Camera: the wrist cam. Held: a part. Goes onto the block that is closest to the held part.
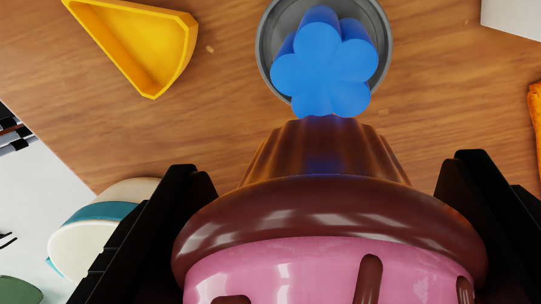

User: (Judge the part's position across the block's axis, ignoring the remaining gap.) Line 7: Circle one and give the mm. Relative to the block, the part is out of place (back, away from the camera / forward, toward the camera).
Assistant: Back, away from the camera, 6.8 mm
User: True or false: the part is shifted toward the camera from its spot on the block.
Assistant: False
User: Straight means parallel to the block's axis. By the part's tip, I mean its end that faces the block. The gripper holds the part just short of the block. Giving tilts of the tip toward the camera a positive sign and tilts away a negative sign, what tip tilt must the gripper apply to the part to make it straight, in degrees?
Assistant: -10°
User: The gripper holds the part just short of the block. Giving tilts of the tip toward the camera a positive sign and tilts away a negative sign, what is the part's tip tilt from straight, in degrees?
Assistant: +10°
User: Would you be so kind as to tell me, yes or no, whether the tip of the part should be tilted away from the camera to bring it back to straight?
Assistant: Yes
